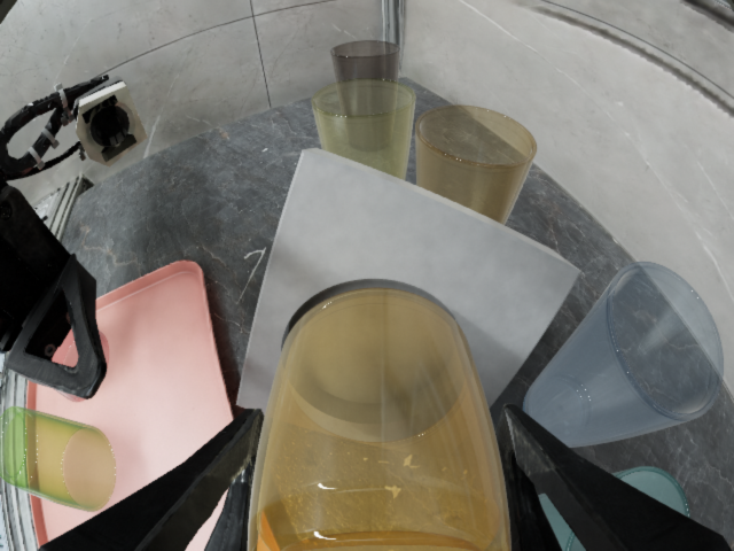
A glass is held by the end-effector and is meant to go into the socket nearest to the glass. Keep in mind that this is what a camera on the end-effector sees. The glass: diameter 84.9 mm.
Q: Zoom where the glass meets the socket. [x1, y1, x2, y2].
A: [150, 161, 540, 551]
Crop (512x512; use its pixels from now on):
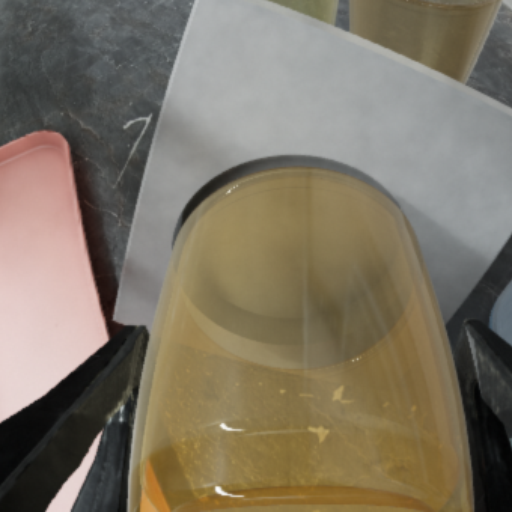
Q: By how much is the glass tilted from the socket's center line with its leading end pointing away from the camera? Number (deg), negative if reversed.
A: 7
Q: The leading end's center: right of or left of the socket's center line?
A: Right
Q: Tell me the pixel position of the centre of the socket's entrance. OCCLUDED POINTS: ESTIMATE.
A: x=292, y=266
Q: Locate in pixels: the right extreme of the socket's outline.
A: x=411, y=261
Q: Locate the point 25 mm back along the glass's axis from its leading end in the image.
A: x=298, y=334
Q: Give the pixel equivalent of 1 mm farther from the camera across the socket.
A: 2.2
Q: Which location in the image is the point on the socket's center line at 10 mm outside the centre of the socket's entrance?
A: x=292, y=284
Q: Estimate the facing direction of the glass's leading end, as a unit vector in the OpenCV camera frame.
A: [0.01, -0.29, 0.96]
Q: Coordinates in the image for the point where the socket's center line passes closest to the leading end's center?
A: x=292, y=285
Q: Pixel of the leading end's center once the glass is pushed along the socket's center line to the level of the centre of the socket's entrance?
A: x=296, y=266
